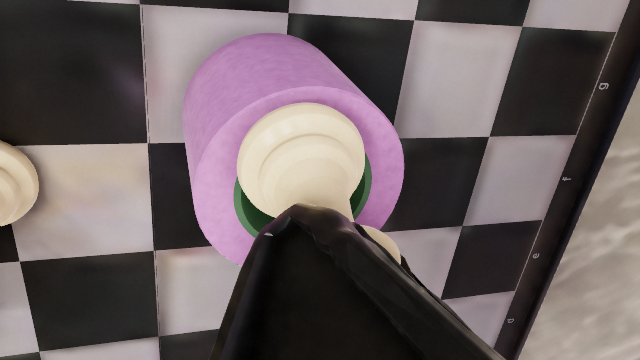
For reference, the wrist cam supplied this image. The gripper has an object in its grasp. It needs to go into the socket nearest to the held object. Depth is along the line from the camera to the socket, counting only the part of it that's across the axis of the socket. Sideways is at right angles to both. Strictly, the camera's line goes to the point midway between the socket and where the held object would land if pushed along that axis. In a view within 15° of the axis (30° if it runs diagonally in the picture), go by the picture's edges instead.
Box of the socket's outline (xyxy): [241, 132, 365, 243]
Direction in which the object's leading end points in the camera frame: [-0.23, -0.55, 0.80]
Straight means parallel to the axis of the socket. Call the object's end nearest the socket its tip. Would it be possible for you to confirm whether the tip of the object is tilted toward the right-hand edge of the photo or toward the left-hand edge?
It is tilted toward the right-hand edge.
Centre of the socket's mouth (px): [305, 191]
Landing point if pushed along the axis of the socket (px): [297, 154]
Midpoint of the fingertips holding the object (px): [391, 218]
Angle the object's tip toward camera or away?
away
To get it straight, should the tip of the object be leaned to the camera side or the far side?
Lean it 2° to the far side.
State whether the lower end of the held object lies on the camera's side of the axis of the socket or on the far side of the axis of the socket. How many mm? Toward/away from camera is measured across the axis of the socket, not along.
Camera's side, 8.9 mm
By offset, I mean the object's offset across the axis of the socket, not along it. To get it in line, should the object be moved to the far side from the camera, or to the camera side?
To the far side from the camera, 8.9 mm.
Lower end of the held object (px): [299, 158]
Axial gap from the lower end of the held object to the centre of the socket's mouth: 1.7 mm
